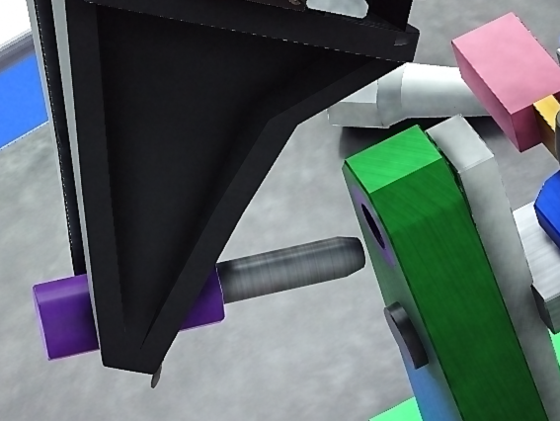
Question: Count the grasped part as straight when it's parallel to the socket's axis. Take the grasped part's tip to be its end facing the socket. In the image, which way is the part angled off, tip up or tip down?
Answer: Tip down

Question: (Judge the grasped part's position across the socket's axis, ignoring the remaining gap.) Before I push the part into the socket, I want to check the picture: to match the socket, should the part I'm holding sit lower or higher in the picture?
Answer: higher

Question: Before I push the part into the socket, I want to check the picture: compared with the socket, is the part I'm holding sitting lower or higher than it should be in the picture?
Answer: lower

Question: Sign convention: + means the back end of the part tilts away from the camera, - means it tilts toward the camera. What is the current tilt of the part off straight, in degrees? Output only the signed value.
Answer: -6
